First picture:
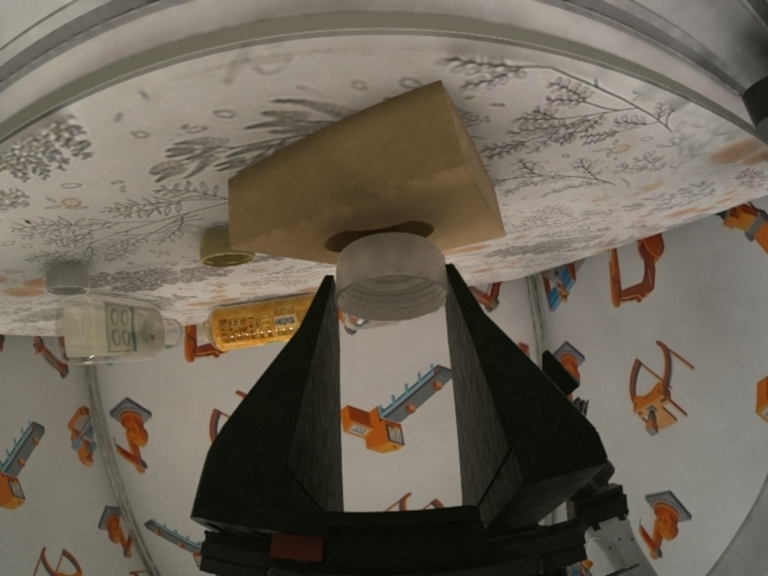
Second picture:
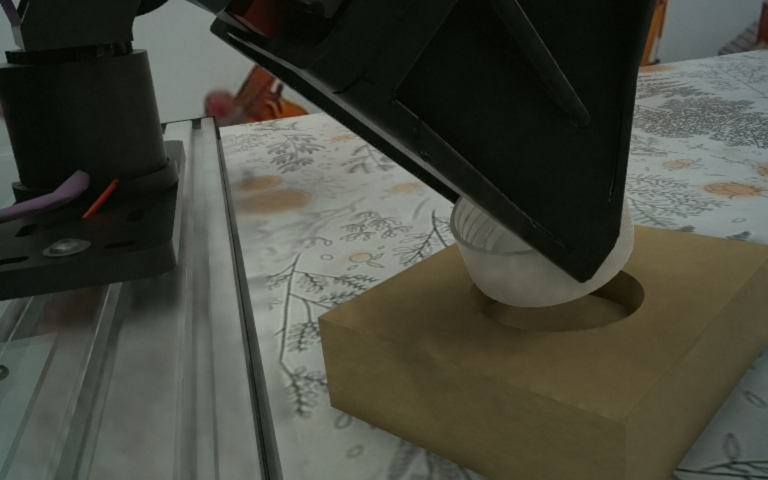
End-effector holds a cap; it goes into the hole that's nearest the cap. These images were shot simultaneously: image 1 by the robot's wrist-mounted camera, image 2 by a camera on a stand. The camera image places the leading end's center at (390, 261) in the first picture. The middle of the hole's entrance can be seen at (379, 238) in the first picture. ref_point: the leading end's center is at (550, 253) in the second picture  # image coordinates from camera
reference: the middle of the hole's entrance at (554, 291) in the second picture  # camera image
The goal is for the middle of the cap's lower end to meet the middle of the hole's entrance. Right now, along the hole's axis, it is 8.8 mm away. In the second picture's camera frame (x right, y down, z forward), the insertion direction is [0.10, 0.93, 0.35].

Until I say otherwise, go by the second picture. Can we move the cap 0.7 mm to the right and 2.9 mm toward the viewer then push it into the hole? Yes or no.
No. Swing the cap's rear end 12.5° to the right and 16.2° away from the viewer, pivoting on its leading end. Then make that move, and push it straight in.
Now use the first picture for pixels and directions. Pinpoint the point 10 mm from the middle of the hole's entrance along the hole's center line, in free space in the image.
(383, 265)
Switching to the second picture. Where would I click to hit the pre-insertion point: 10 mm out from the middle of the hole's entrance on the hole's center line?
(553, 252)
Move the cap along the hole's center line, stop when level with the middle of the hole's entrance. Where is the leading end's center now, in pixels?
(551, 285)
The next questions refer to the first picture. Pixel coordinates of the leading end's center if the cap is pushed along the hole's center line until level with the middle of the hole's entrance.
(387, 238)
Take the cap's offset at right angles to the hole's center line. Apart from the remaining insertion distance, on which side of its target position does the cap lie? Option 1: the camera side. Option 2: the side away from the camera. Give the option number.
2
